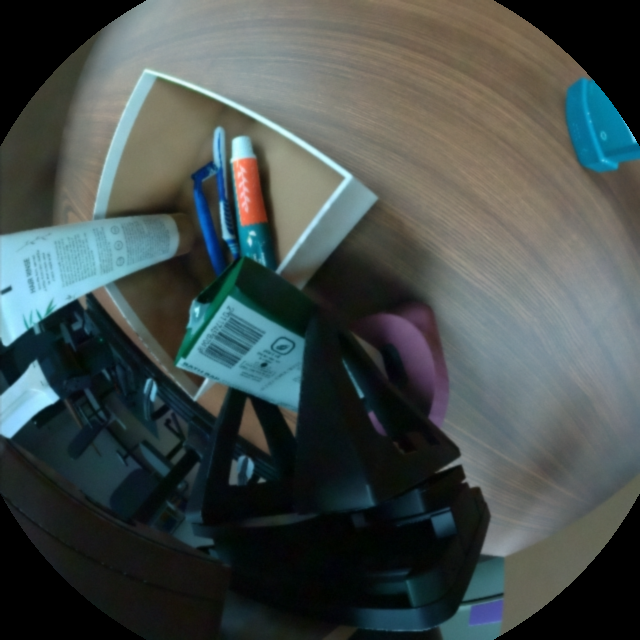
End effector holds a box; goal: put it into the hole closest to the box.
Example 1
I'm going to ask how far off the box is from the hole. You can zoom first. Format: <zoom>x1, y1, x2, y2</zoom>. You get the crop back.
<zoom>30, 190, 400, 560</zoom>
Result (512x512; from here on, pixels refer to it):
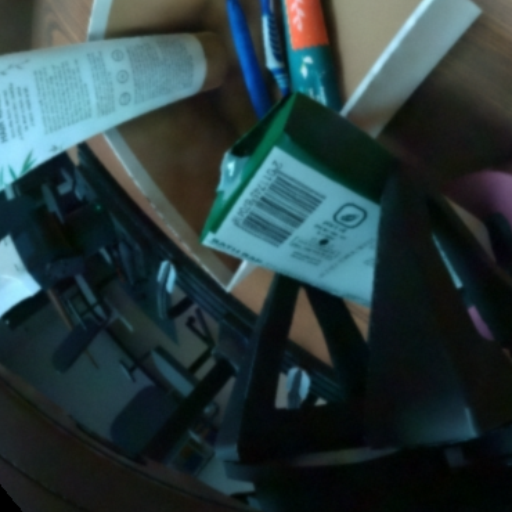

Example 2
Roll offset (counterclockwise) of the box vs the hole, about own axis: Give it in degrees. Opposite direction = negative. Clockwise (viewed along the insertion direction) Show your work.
Across its leading end, its midline runs from [392, 298] to [491, 240]
Matched to the hole, that would run from [392, 298] to [491, 240]
So it's rolled about 0°
=> 0

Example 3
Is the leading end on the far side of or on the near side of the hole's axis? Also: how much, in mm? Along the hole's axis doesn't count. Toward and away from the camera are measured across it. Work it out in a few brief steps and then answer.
Leading end at [437, 272], hole at [451, 277]
Gap along the axis ≈ 4.6 mm
Pushed straight in, it lands at [445, 275]
Its miss has a component of 6.2 px to the far side
Scale that way ≈ 1.67 px/mm
Offset = 6.2 / 1.67 = 3.7 mm
=> 3.7 mm to the far side

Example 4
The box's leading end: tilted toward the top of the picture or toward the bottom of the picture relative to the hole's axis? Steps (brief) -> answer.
Leading end at [437, 272]
50 mm back along its center line: [337, 222]
If it were straight, that would be at [331, 231]
The difference has a component of 10.6 px toward the top of the picture
At about 3.01 px/mm, that's 10.6 / 3.01 = 3.5 mm
Its tail end leans asin(3.5 / 50) = 4° that way, so its leading end points toward the bottom of the picture
=> down

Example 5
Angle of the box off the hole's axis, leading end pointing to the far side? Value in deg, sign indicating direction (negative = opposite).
2

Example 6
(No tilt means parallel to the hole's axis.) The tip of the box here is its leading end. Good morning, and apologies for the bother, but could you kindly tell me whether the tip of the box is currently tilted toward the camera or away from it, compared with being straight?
Away
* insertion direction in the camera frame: [0.76, 0.42, 0.50]
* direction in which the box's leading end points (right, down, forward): [0.71, 0.48, 0.51]
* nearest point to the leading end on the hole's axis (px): [443, 275]
